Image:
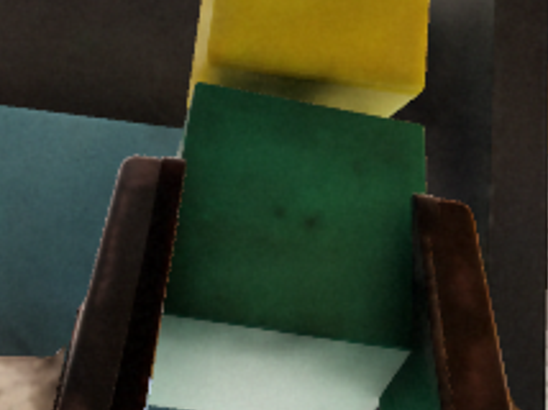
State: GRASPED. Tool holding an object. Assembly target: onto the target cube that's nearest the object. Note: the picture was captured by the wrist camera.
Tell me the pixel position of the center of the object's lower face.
(287,162)

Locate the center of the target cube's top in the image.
(295,107)

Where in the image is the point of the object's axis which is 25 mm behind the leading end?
(271,343)

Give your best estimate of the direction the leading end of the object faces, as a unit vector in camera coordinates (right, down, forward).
[0.05, -0.76, 0.65]

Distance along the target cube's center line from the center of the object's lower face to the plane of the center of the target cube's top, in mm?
8.9 mm

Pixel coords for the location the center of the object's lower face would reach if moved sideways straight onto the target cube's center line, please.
(289,169)

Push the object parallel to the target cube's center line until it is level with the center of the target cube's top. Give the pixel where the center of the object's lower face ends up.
(293,98)

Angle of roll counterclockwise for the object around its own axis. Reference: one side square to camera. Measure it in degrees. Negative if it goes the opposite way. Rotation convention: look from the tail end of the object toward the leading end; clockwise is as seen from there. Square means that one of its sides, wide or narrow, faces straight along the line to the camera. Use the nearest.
-10

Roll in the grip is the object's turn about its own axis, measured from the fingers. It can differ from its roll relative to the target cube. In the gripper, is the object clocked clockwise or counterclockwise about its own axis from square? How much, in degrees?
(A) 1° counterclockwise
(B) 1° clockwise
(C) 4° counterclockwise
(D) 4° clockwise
D

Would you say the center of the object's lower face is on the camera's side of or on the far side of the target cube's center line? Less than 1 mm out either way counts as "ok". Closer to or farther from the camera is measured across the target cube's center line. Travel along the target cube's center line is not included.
Camera's side

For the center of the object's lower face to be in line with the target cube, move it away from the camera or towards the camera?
Away

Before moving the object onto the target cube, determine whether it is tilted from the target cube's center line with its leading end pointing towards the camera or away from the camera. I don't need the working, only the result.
Away

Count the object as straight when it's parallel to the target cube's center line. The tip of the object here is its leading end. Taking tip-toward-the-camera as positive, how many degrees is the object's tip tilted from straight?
-22 degrees
